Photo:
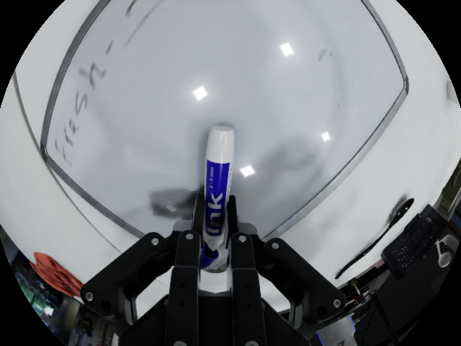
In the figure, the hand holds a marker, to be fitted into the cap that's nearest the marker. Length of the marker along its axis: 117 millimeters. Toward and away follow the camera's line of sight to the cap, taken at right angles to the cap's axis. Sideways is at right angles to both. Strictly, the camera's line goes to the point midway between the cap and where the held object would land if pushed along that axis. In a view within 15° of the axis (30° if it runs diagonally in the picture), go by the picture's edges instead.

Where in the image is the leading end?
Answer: (213, 249)
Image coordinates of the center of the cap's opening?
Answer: (210, 251)
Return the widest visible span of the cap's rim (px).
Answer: 15 px
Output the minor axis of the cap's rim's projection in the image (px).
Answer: 10 px
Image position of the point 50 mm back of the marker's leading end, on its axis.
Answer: (215, 213)
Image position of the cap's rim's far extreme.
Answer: (214, 248)
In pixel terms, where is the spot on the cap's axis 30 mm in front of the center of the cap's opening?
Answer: (225, 234)
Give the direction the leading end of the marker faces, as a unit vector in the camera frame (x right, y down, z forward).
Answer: [-0.11, 0.87, 0.48]
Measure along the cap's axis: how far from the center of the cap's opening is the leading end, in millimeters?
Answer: 4 mm
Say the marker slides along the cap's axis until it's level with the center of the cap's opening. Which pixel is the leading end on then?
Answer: (211, 251)
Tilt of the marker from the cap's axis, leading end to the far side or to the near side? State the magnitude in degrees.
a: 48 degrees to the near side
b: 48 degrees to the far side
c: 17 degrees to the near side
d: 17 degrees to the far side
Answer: d
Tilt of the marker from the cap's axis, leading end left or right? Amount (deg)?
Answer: right, 20 degrees
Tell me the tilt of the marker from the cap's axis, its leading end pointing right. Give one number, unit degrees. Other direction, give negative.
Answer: +20
